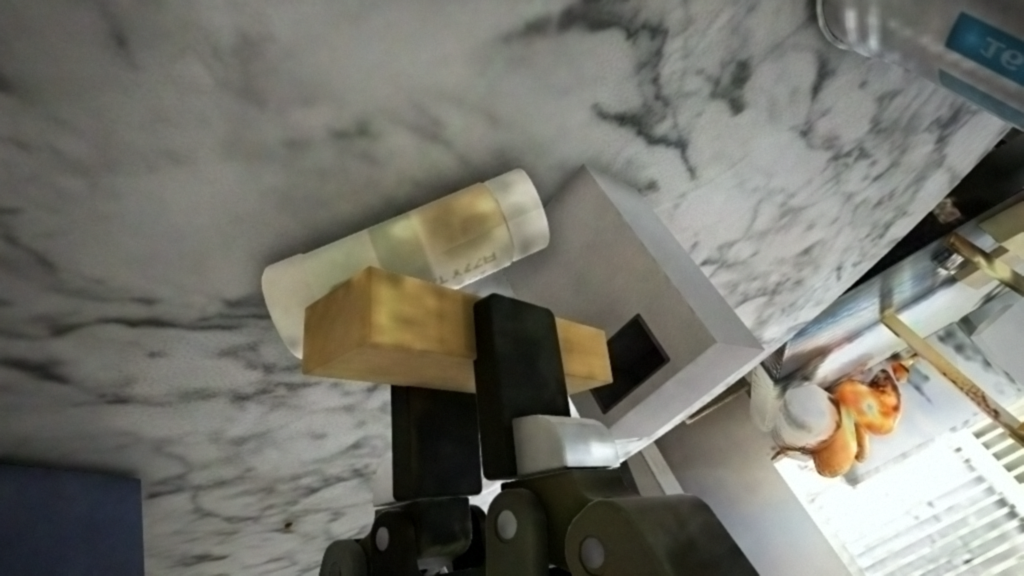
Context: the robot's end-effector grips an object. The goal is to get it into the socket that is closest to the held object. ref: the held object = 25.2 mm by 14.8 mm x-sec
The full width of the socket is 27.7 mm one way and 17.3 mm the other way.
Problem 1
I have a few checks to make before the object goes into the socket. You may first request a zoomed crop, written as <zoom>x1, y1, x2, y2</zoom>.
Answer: <zoom>310, 6, 880, 576</zoom>
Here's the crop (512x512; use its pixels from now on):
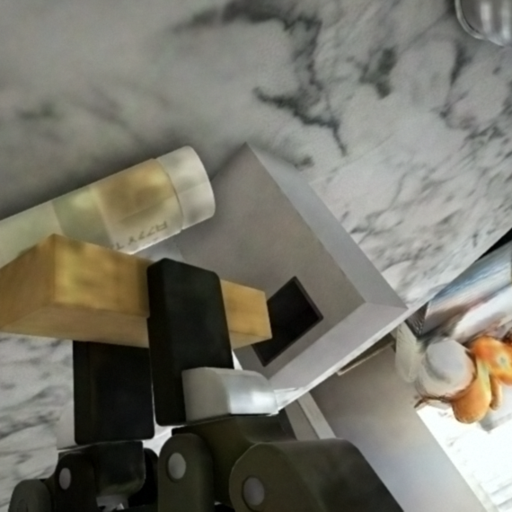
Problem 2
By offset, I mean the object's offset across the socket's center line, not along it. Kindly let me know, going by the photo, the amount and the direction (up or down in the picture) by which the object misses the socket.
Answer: Down, 1.8 mm
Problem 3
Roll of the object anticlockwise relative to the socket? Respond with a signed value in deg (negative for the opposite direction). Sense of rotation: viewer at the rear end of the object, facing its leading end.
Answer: -21
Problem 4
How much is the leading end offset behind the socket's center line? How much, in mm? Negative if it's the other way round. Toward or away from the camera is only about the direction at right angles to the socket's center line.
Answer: -4.3
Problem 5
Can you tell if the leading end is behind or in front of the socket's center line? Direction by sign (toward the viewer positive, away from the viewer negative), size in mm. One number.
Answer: 4.3
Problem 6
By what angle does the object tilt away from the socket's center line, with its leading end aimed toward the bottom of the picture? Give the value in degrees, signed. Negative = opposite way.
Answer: 5
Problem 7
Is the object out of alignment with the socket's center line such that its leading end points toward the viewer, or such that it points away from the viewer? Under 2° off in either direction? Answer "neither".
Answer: neither
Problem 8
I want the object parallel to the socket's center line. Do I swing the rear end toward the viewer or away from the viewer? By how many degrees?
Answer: 0°
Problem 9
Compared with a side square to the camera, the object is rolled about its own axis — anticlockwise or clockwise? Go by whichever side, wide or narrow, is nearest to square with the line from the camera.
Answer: anticlockwise
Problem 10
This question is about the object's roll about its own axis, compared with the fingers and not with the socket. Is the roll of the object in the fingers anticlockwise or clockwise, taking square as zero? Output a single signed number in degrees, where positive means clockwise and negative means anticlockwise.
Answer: 1
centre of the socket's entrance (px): (279, 321)
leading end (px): (236, 324)
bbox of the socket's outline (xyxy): [243, 279, 319, 363]
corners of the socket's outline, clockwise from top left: (243, 324), (293, 279), (319, 318), (265, 363)
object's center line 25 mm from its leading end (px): (181, 314)
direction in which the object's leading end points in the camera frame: [0.70, 0.21, 0.68]
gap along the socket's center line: 30.4 mm
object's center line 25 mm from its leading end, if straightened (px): (181, 321)
